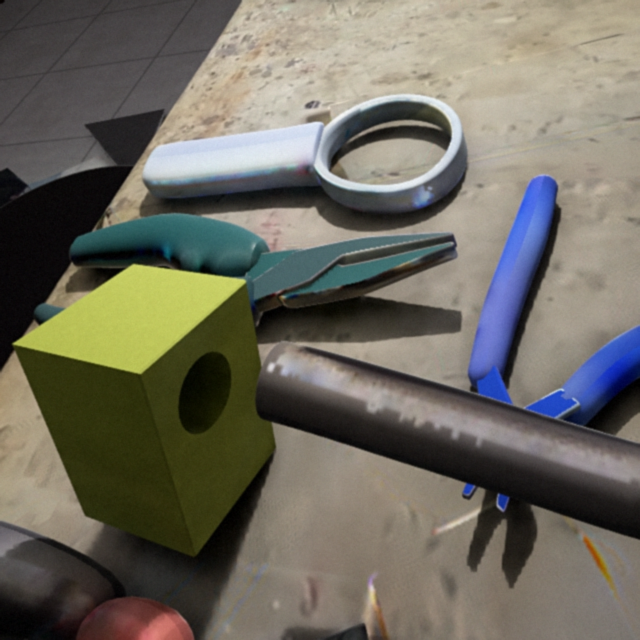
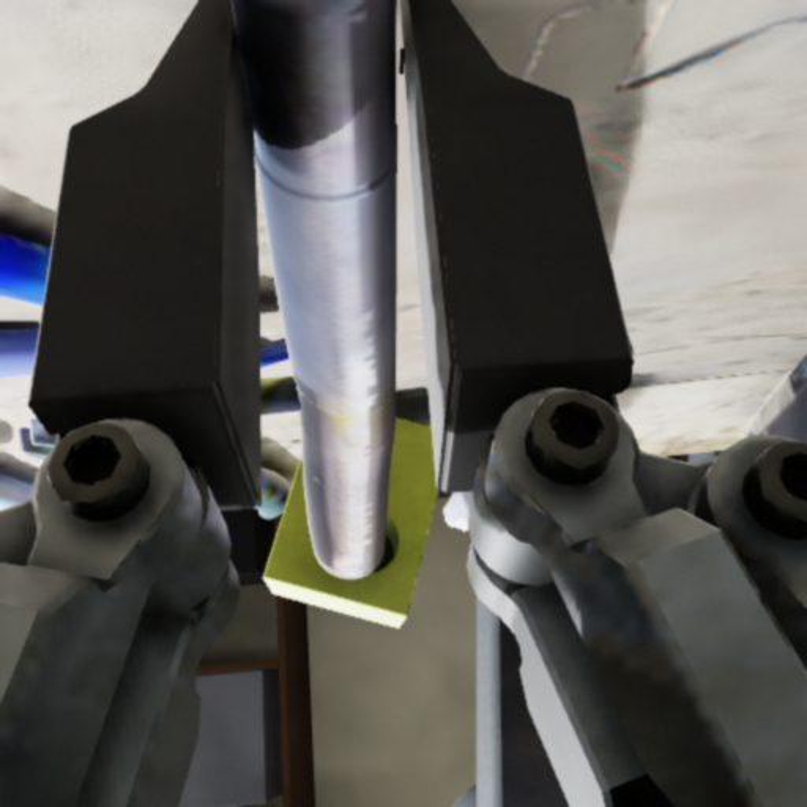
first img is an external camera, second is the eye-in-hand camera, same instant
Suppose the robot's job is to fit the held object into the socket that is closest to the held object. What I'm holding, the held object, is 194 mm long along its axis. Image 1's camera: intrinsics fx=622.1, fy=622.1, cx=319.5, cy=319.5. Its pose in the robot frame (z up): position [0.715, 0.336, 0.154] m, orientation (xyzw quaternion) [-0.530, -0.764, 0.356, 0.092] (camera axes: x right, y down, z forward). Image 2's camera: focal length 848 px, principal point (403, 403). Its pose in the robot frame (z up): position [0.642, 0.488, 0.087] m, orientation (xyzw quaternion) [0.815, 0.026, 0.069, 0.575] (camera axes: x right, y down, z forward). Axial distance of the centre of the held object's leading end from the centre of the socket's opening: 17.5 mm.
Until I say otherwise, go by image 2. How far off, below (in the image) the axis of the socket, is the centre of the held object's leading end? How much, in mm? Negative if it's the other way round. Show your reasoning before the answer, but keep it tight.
Leading end at (349, 546), socket at (362, 538)
Gap along the axis ≈ 17.5 mm
Pushed straight in, it lands at (348, 557)
Its miss has a component of 19.9 px down in the image
Scale that way ≈ 3.58 px/mm
Offset = 19.9 / 3.58 = 5.6 mm
=> 5.6
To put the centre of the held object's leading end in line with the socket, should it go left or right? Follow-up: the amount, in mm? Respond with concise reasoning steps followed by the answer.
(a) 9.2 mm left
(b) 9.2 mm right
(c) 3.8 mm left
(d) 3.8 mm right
Leading end at (349, 546), socket at (362, 538)
Gap along the axis ≈ 17.5 mm
Pushed straight in, it lands at (348, 557)
Its miss has a component of 13.5 px left
Scale that way ≈ 3.58 px/mm
Offset = 13.5 / 3.58 = 3.8 mm
=> d
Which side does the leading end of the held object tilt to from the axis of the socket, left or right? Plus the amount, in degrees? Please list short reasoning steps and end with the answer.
Leading end at (349, 546)
50 mm back along its center line: (345, 466)
If it were straight, that would be at (351, 503)
The difference has a component of 7.1 px left
At about 4.88 px/mm, that's 7.1 / 4.88 = 1.5 mm
Its rear end leans asin(1.5 / 50) = 2° that way, so its leading end points right
=> 2° right
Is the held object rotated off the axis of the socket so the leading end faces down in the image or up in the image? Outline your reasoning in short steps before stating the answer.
Leading end at (349, 546)
50 mm back along its center line: (345, 466)
If it were straight, that would be at (351, 503)
The difference has a component of 38.2 px up in the image
At about 4.74 px/mm, that's 38.2 / 4.74 = 8.1 mm
Its rear end leans asin(8.1 / 50) = 9° that way, so its leading end points down in the image
=> Down
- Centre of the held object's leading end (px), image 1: (272, 379)
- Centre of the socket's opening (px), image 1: (206, 393)
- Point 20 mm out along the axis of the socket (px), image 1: (281, 410)
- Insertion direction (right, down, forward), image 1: [-0.90, -0.14, 0.42]
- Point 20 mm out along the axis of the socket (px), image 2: (364, 523)
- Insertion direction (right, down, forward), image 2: [-0.07, 0.33, 0.94]
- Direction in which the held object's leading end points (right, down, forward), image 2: [-0.04, 0.48, 0.88]
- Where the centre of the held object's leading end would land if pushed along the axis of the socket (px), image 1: (206, 365)
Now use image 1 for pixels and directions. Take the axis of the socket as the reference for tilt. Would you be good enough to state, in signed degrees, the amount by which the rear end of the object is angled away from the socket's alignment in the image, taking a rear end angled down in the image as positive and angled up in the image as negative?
+4°
